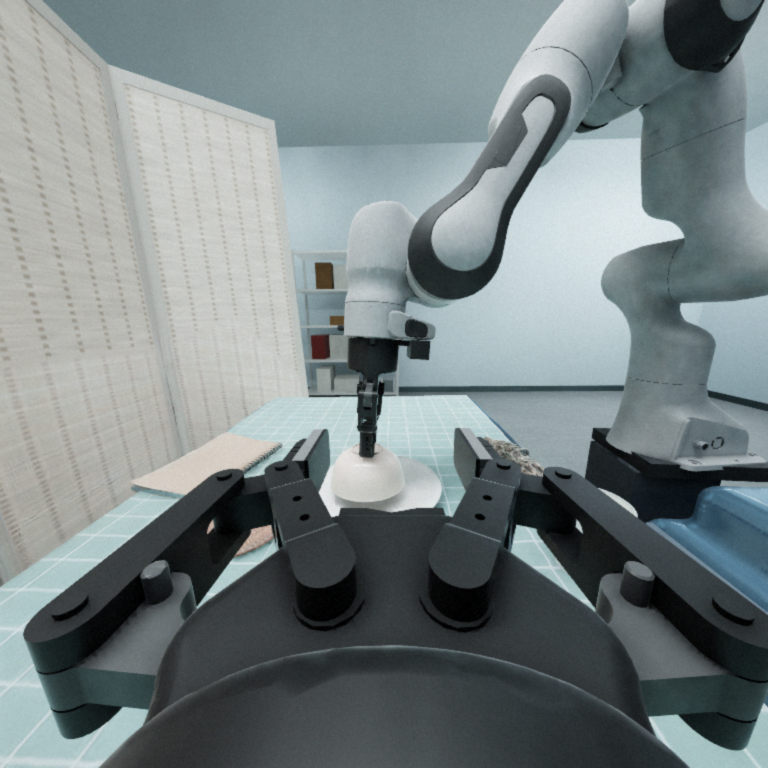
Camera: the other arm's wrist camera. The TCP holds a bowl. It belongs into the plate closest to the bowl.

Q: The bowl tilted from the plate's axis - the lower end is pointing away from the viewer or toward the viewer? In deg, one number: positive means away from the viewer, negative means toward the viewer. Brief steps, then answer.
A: If it were straight, the bowl would be seen about 58° from end-on
It's seen about 63° from end-on
Its back end leans 63 - 58 = 5° away from the viewer, so its lower end points toward the viewer
Answer: -5

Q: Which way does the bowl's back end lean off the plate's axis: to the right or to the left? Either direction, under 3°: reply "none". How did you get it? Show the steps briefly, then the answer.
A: Lower end at x=367, y=482
30 mm back along its center line: x=367, y=464
If it were straight, that would be at x=367, y=465
The difference has a component of 0.2 px to the right
At about 0.64 px/mm, that's 0.2 / 0.64 = 0.3 mm
Its back end leans asin(0.3 / 30) = 1° that way, so its lower end points to the left
Answer: none
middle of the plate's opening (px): x=378, y=483
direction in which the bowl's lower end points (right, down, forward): [0.01, 0.99, 0.14]
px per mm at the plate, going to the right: 0.6
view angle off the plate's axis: 58°
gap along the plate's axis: 9.9 mm
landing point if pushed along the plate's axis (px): x=367, y=487
